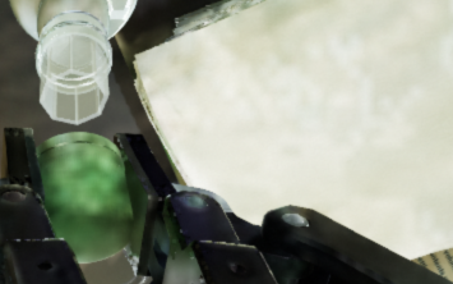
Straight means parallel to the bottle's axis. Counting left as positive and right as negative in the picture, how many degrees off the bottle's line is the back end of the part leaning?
-5°

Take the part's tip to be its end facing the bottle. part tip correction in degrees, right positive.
5

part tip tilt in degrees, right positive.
-5

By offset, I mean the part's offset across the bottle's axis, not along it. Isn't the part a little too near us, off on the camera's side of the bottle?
Yes

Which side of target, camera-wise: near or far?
Near.

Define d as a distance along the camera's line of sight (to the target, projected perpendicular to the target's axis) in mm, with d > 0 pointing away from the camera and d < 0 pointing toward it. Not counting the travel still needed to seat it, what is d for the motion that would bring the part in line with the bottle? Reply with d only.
1.6

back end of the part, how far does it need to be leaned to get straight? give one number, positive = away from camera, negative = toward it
-5°

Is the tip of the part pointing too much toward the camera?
Yes

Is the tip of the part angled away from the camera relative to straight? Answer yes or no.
no
